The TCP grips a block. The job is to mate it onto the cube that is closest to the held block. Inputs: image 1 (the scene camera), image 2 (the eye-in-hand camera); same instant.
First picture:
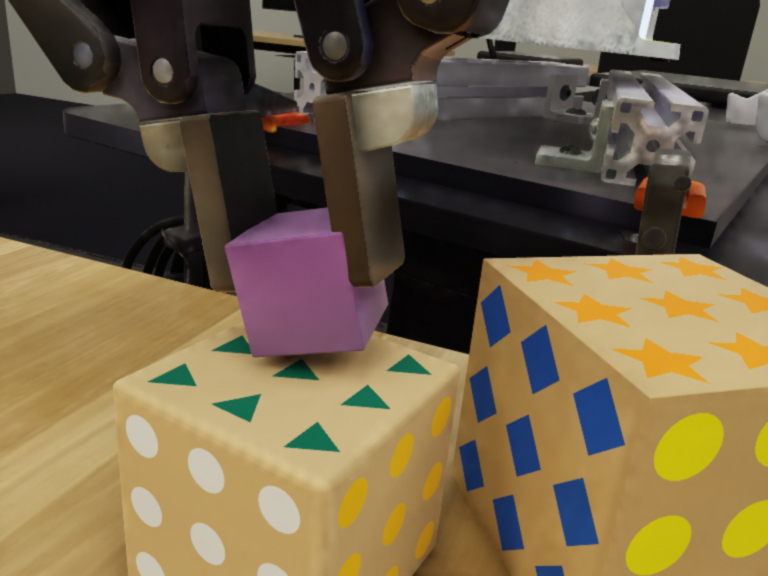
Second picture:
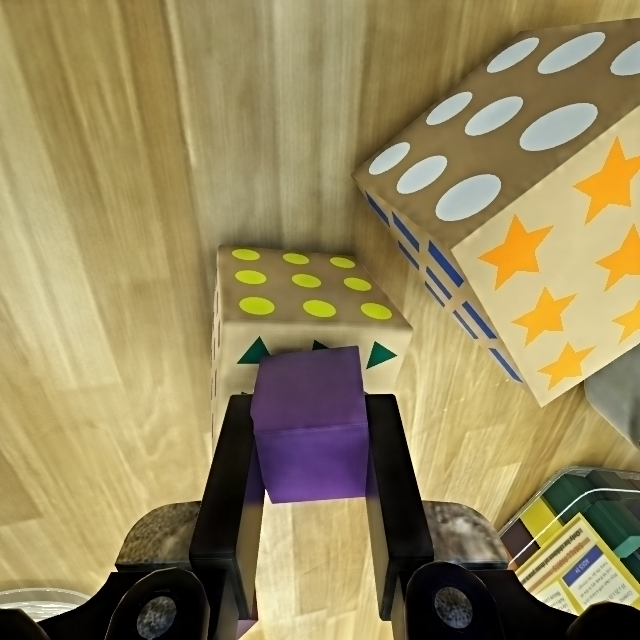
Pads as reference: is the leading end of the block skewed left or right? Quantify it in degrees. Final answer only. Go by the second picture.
Right, 1 degree
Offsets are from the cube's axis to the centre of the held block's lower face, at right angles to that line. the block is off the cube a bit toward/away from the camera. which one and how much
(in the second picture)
toward, 10.7 mm
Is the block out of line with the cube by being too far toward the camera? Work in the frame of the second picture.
Yes
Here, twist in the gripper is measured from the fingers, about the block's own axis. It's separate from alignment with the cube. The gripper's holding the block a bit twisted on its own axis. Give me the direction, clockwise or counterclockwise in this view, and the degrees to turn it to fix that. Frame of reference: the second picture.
Clockwise, 8°
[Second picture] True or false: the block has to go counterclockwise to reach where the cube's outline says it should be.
False.
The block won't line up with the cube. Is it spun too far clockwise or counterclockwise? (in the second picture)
It's spun 20° too far counterclockwise.
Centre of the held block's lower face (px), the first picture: (324, 330)
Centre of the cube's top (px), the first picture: (297, 371)
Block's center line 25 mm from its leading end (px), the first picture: (302, 223)
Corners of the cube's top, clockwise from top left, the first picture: (109, 379), (281, 300), (462, 364), (324, 486)
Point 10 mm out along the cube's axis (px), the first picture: (299, 329)
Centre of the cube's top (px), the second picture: (310, 402)
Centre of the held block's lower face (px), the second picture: (316, 386)
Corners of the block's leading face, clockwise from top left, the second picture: (260, 355), (358, 344), (366, 414), (280, 422)
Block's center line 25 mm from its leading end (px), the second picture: (314, 467)
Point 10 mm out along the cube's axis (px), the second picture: (318, 428)
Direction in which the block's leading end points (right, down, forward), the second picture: [0.01, -0.57, 0.82]
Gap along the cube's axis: 5.3 mm
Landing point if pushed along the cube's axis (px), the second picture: (312, 373)
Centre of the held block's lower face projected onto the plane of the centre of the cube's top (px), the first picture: (323, 350)
